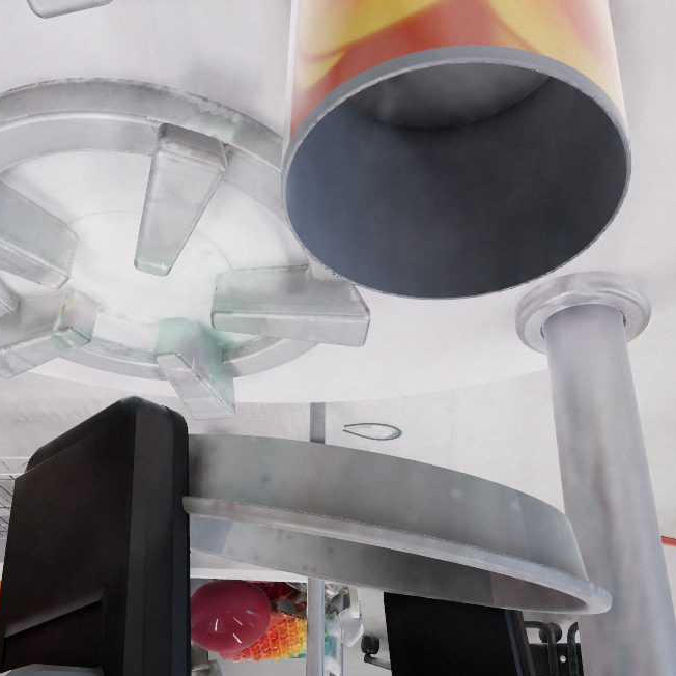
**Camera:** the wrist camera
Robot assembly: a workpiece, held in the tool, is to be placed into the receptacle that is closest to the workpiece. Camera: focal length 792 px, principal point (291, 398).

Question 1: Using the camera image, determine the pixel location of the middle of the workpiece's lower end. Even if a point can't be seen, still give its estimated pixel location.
(348, 495)
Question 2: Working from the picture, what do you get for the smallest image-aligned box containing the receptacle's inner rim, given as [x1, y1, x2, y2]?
[286, 61, 625, 297]
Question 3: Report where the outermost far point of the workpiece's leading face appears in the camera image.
(365, 527)
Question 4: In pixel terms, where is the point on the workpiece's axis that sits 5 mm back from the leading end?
(341, 532)
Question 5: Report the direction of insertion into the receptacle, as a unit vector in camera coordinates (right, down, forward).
[0.06, -0.88, 0.47]
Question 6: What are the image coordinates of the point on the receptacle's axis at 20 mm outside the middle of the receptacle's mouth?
(453, 290)
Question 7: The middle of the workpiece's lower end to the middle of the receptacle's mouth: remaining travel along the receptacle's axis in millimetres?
64 mm
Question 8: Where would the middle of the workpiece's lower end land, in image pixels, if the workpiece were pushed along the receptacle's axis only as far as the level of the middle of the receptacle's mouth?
(358, 143)
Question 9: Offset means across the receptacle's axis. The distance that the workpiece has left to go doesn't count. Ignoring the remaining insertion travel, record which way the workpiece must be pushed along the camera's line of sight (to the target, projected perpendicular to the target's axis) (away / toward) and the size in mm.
Away, 15 mm
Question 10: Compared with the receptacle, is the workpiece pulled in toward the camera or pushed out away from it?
Pulled in
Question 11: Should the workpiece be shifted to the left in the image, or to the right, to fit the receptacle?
It should be shifted to the right.
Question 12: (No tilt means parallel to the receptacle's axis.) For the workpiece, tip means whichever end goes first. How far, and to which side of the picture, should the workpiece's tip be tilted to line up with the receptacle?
9° to the left
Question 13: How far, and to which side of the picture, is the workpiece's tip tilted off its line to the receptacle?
9° to the right
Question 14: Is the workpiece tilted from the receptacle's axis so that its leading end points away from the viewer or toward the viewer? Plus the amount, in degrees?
11 degrees toward
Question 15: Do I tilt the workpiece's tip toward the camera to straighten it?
No.
